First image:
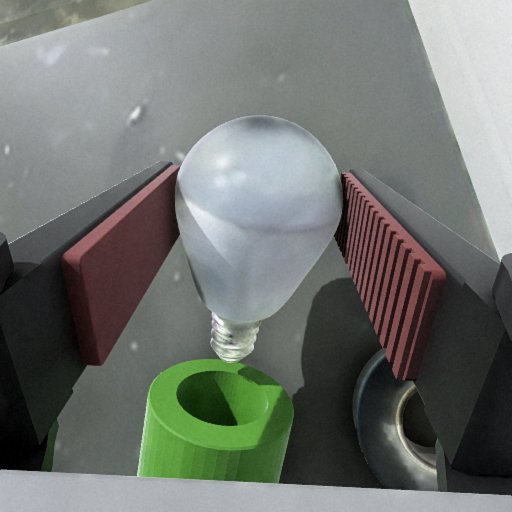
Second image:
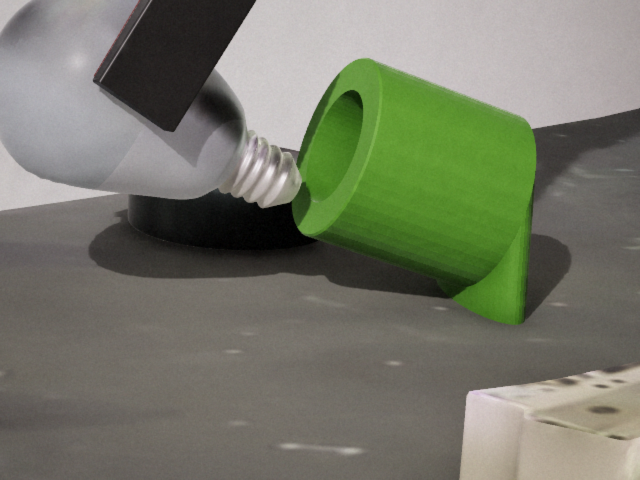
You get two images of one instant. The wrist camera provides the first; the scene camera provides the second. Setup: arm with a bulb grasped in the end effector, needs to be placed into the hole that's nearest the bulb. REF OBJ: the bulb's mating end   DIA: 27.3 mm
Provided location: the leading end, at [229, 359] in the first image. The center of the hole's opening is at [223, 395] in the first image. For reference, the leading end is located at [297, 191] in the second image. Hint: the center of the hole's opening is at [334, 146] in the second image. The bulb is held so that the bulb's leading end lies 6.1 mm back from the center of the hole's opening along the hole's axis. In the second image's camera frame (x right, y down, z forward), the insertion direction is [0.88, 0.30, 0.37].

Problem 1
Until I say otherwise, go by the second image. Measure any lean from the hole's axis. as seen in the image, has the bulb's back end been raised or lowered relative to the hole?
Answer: it's been raised.

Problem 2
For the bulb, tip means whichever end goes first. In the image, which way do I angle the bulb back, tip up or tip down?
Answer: Tip up

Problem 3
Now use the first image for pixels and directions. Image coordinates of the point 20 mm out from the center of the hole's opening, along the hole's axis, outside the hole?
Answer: [232, 342]

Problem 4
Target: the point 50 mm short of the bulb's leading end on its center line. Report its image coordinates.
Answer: [251, 234]

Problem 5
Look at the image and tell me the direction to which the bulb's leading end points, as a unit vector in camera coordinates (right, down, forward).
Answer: [-0.17, 0.93, 0.33]

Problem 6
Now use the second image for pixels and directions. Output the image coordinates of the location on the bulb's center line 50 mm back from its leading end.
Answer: [132, 106]

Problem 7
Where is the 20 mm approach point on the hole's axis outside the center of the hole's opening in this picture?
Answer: [266, 121]

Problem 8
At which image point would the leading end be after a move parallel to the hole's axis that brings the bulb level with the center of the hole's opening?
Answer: [317, 198]

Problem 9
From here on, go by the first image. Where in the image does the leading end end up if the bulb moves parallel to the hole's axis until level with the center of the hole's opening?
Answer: [226, 373]

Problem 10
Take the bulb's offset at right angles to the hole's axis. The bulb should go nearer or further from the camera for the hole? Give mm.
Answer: Nearer, 15 mm.

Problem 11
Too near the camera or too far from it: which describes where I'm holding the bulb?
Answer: Too far from it.
